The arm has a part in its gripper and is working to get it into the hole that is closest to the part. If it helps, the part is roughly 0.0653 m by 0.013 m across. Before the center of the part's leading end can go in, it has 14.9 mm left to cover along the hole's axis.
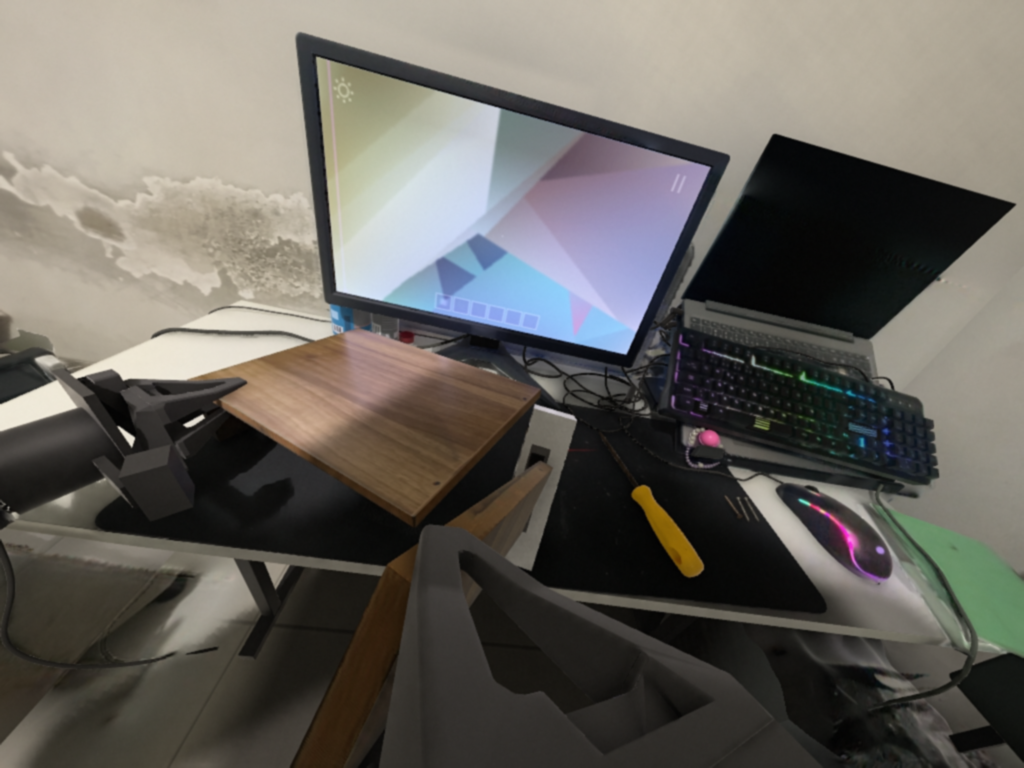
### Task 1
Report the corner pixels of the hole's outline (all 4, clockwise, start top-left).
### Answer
(531, 452), (546, 456), (526, 524), (511, 520)

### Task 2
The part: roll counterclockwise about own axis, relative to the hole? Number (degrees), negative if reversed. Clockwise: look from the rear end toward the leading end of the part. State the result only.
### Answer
-9

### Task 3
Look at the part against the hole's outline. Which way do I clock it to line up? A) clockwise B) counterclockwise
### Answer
B

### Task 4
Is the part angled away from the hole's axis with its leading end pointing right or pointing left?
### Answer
right

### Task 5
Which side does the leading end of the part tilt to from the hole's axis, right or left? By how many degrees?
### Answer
11° right

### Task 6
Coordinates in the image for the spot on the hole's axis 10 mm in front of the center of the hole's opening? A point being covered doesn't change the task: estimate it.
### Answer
(528, 493)

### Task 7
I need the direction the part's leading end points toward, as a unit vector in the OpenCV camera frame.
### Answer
[0.27, 0.10, 0.96]

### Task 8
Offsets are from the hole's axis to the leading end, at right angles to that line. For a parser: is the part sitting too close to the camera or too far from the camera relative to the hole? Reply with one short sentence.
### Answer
It is too far from the camera.

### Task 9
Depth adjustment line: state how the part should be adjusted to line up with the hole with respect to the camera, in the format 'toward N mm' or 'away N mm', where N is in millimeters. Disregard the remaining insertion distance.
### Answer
toward 1.4 mm

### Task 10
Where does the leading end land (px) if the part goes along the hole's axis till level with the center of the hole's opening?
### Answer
(530, 490)

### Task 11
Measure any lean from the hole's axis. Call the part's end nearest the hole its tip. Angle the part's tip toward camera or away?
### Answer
toward

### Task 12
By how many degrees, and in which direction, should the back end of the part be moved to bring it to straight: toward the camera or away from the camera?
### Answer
9°, away from the camera

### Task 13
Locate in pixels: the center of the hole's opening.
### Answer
(529, 488)

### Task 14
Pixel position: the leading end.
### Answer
(530, 497)
